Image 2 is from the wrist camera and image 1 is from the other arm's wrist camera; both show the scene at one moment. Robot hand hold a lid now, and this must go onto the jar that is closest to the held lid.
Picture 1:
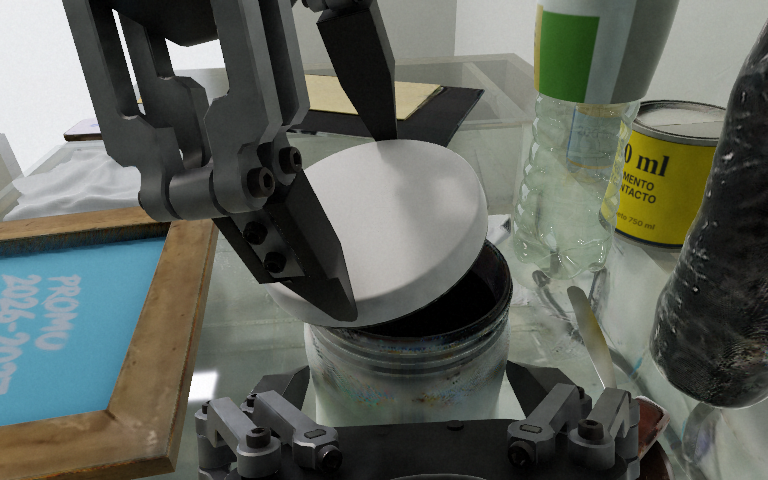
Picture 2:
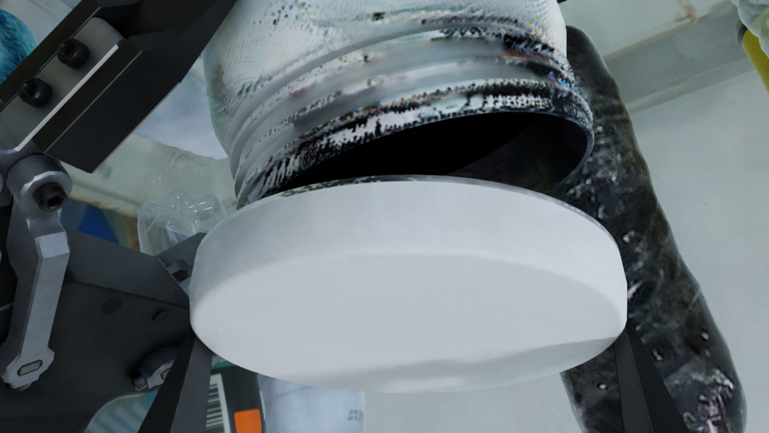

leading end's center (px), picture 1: (371, 232)
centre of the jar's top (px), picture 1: (406, 267)
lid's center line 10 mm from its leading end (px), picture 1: (363, 213)
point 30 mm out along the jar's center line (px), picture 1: (406, 203)
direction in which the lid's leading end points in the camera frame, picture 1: [0.26, 0.69, 0.67]
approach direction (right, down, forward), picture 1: [0.03, 0.84, 0.54]
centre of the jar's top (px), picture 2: (421, 201)
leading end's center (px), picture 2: (405, 286)
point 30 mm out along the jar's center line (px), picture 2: (456, 321)
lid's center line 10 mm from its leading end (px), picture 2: (405, 331)
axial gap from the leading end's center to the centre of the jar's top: 21.5 mm
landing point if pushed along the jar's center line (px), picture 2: (381, 194)
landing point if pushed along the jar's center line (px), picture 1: (373, 277)
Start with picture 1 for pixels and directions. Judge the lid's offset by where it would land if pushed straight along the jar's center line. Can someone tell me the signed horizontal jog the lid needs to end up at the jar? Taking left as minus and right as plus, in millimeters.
+13.4 mm
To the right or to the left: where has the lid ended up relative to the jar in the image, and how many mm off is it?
To the left, 13.4 mm
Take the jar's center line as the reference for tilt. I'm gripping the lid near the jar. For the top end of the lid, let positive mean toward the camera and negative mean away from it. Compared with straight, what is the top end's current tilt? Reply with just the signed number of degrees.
11
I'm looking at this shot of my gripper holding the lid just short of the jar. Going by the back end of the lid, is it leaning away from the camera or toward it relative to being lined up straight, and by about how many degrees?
Toward the camera, 11°
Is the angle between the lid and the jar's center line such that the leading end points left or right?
right
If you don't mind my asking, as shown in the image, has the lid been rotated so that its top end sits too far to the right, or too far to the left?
Its top end sits 14° too far to the left.
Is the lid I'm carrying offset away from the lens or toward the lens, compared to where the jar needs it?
It's offset toward the lens.
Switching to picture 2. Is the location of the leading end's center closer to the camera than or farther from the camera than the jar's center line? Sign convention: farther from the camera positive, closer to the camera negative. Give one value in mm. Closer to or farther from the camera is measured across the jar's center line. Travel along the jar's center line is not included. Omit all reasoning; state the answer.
-12.3
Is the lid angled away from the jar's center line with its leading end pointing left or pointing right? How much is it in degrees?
13 deg right
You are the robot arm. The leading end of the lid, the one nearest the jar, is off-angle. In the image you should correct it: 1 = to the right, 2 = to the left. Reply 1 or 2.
2
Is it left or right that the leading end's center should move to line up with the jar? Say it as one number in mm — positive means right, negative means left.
8.6
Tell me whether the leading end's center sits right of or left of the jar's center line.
left
